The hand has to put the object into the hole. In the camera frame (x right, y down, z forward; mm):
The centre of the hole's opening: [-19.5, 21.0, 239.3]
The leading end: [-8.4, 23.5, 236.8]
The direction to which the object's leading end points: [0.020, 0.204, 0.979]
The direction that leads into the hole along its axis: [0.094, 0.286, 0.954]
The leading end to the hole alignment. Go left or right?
left

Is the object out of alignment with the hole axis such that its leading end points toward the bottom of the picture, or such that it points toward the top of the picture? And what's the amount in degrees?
5° up

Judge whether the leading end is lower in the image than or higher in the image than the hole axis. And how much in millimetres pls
3 mm lower

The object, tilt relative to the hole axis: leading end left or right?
left
